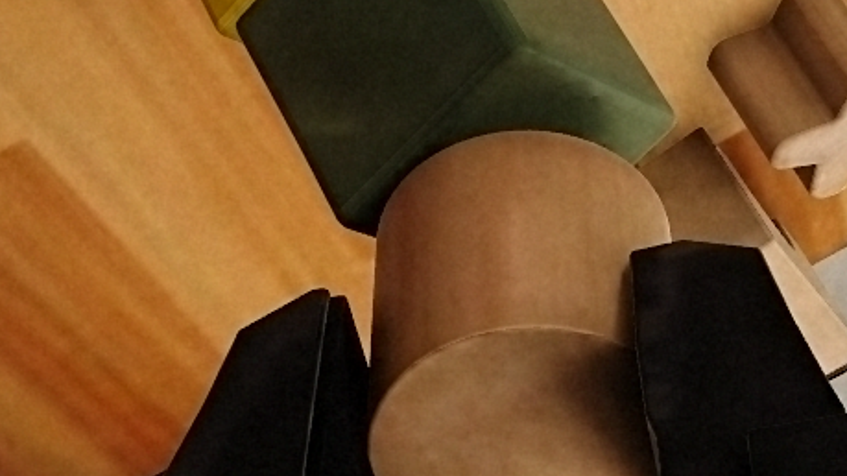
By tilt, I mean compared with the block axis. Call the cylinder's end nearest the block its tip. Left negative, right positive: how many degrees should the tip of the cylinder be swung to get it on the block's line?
-17°
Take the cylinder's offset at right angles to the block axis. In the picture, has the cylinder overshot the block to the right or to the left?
It has overshot to the left.
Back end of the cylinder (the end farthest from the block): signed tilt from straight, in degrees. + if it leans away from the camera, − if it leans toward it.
-24°
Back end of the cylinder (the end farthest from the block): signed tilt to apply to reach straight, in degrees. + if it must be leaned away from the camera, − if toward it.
24°
